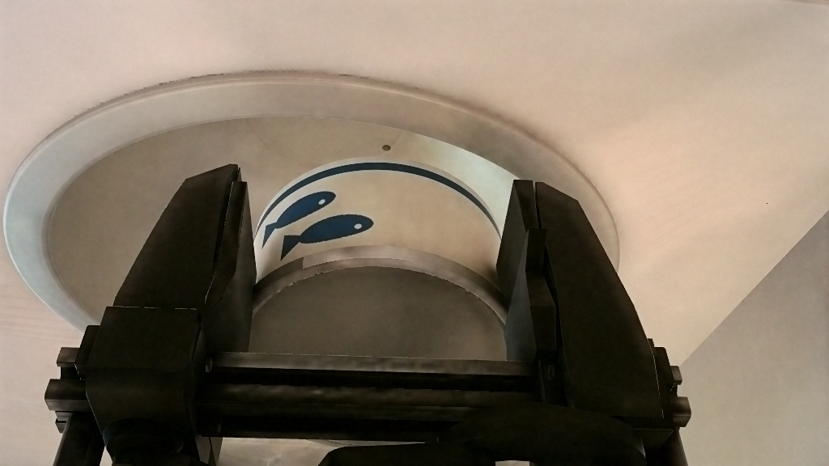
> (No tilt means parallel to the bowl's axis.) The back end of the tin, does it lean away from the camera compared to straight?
No
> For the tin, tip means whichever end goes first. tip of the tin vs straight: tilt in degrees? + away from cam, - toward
+13°
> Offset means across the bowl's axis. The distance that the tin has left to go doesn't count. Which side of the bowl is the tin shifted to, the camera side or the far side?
The camera side, 32 mm.
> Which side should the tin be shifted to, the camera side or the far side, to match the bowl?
The far side, 32 mm.
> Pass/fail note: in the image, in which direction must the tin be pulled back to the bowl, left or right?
Left
